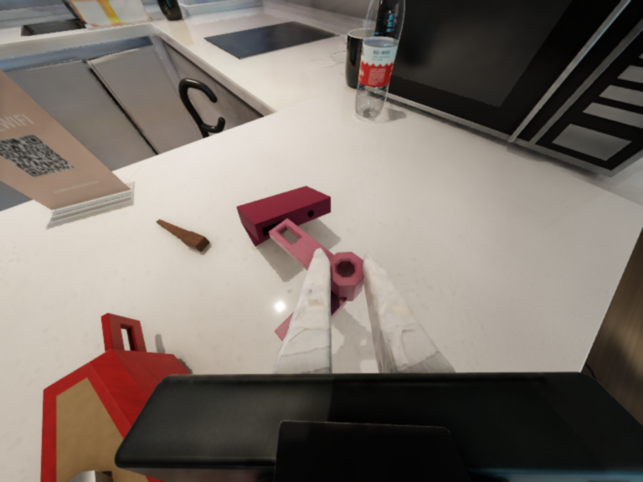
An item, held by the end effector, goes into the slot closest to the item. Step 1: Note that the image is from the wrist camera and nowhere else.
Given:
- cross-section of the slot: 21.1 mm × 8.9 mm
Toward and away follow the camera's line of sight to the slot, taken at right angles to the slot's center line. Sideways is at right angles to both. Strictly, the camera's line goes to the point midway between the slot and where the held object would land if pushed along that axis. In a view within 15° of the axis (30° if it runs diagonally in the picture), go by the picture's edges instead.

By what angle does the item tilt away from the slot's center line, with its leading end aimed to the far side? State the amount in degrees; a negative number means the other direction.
-14
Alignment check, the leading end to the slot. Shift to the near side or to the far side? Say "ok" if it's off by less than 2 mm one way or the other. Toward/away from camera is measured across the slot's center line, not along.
far side
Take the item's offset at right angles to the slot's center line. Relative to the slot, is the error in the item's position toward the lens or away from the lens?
Toward the lens
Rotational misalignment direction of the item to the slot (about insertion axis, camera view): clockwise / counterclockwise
counterclockwise
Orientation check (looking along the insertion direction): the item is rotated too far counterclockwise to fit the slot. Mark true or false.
True
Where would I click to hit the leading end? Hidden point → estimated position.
[278, 227]
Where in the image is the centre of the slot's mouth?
[273, 228]
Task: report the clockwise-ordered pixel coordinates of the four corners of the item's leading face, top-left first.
[267, 231], [287, 217], [289, 223], [270, 237]
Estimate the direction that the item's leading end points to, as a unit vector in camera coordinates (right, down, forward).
[-0.71, -0.55, 0.45]
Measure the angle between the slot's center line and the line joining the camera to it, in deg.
37°
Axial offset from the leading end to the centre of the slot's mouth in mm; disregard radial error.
18.4 mm
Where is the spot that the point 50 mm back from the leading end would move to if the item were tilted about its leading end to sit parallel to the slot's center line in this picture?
[314, 257]
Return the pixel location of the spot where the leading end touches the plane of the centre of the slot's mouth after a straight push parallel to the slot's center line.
[269, 219]
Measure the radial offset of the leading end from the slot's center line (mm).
10.4 mm
